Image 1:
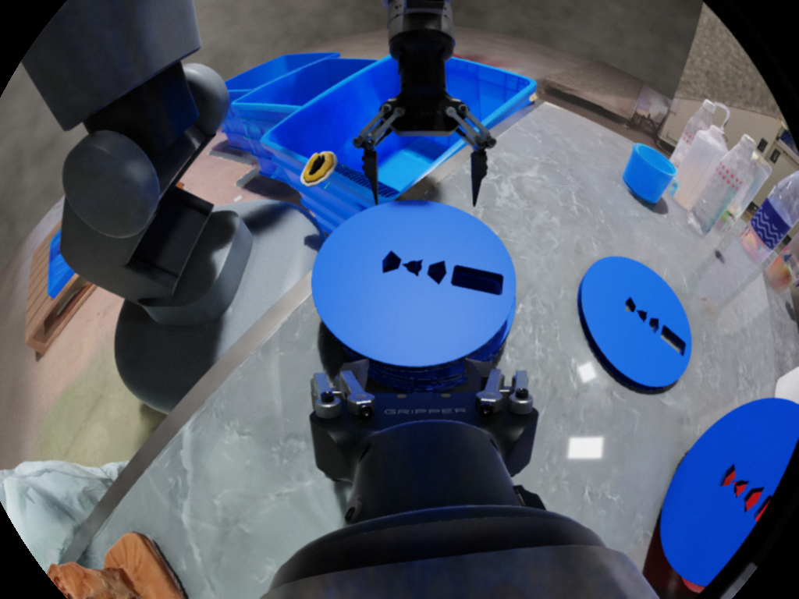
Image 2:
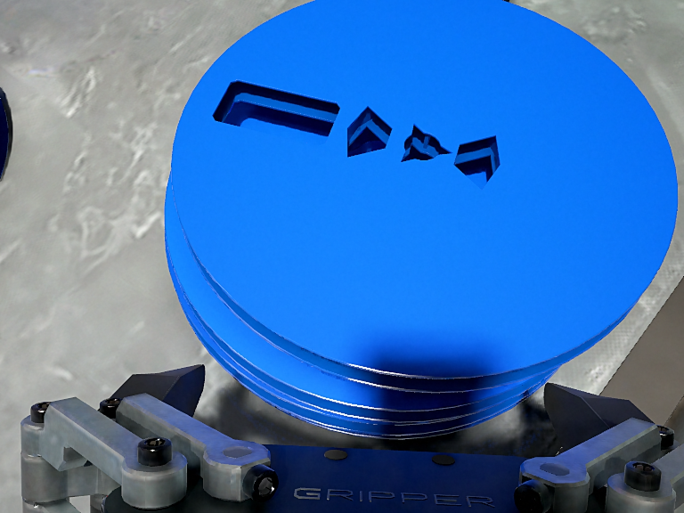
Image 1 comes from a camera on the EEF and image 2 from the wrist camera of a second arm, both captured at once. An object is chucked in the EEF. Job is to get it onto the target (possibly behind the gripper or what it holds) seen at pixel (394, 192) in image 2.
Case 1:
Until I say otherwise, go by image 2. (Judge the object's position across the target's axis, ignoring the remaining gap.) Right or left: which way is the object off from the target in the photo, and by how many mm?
Right, 8 mm

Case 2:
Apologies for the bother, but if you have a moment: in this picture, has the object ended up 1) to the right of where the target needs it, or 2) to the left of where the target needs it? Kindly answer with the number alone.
1
